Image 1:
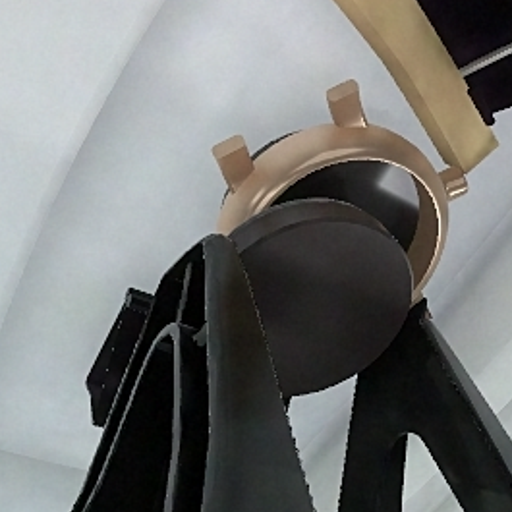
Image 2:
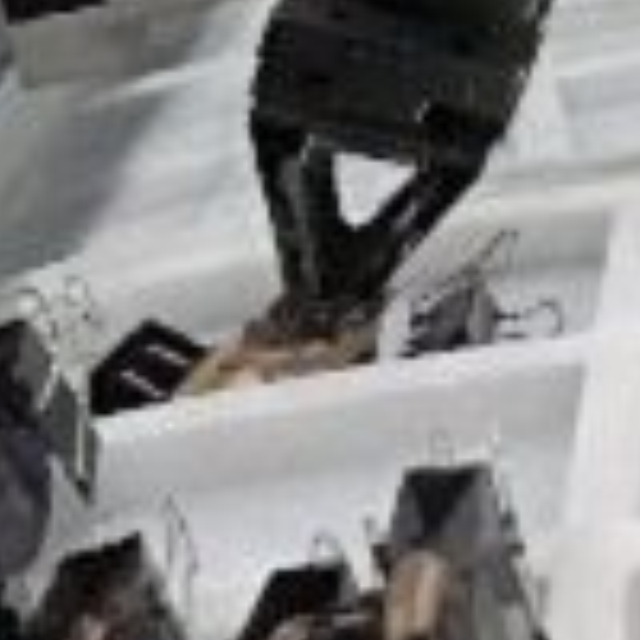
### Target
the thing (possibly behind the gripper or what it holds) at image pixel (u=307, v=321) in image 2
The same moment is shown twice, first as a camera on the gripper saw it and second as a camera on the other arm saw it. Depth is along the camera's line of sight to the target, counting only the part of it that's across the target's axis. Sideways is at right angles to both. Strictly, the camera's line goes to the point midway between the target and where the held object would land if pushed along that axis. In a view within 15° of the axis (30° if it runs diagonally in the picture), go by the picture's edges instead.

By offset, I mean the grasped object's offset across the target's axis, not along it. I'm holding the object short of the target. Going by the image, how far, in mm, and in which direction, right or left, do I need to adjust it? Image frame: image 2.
6.9 mm, left

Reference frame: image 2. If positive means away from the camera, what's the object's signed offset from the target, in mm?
-7.0 mm

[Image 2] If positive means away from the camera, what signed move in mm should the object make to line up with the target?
+7.0 mm

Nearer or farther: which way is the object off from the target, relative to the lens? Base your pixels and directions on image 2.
Nearer
